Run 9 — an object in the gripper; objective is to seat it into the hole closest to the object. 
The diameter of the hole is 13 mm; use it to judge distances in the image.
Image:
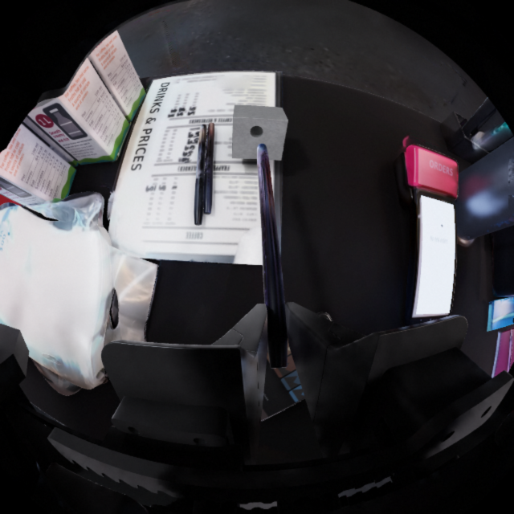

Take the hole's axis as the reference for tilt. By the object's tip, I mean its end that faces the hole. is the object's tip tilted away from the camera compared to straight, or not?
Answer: no

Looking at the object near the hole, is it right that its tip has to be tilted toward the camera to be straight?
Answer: No

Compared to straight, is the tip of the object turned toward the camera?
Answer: Yes

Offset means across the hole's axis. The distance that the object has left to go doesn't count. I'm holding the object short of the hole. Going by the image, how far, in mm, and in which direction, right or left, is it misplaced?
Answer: 3.0 mm, right

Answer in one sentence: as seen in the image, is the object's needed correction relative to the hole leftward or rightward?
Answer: Its needed correction is leftward.

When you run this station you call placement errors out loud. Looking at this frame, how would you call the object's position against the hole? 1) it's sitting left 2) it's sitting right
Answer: 2
